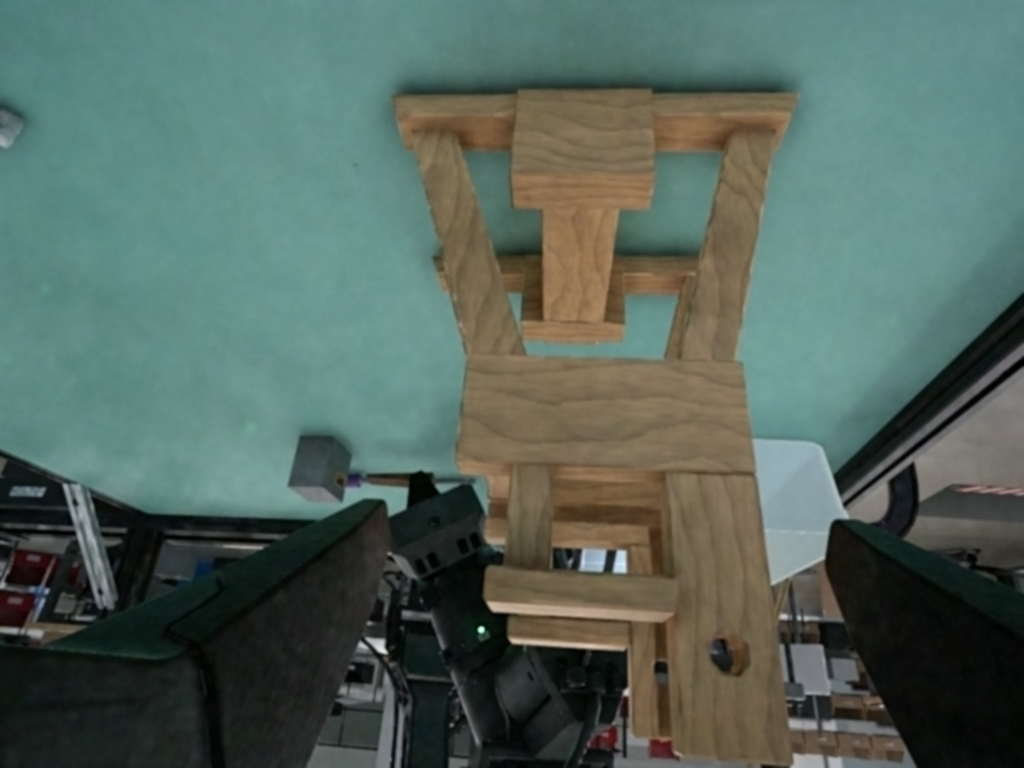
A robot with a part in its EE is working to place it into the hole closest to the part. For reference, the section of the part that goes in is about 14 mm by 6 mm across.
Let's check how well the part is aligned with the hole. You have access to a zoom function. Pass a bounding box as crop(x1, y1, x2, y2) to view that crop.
crop(300, 420, 430, 550)
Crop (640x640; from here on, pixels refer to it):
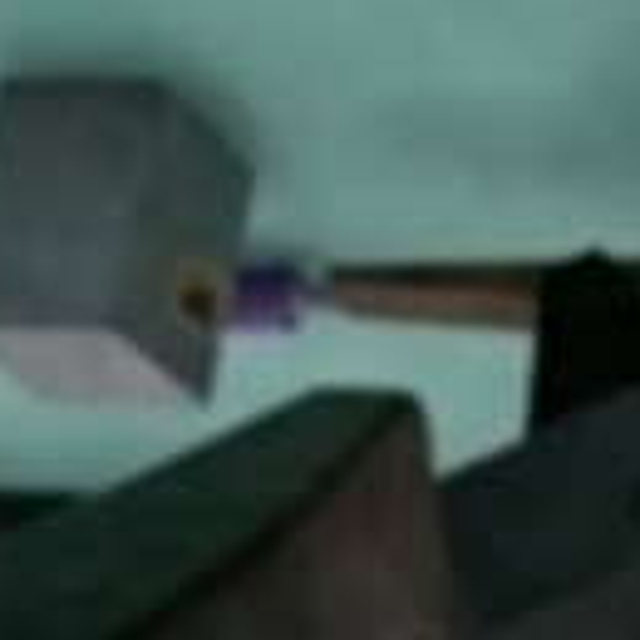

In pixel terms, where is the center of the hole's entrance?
(199, 298)

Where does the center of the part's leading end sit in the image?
(336, 292)

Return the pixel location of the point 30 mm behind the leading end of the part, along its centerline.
(515, 296)

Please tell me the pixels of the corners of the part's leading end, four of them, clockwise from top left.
(326, 261), (350, 301), (346, 321), (321, 281)

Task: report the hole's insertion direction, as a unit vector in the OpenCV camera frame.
[-0.99, 0.00, 0.13]

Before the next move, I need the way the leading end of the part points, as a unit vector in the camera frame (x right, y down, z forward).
[-0.99, -0.01, 0.12]

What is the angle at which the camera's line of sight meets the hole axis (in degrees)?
67 degrees

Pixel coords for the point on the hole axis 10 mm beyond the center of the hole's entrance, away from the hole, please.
(258, 300)

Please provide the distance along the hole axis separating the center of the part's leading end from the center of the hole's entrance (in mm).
22.0 mm

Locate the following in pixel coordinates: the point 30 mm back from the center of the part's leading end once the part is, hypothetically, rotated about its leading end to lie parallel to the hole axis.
(514, 296)

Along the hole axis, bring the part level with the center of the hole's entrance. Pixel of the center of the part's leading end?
(208, 288)

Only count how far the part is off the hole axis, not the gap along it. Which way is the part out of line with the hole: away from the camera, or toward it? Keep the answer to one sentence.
It is out of line away from the camera.

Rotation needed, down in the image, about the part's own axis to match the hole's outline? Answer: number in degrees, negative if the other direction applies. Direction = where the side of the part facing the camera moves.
+9

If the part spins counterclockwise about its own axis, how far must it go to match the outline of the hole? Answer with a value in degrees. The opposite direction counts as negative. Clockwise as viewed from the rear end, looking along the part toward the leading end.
+9

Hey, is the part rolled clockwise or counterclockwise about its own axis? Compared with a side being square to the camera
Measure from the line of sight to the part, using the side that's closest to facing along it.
clockwise

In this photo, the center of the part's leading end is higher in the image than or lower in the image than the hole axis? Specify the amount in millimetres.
higher, 1.7 mm

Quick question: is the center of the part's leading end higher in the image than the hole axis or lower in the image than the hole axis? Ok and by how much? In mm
higher, 1.7 mm

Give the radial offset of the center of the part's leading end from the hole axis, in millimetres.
3.5 mm
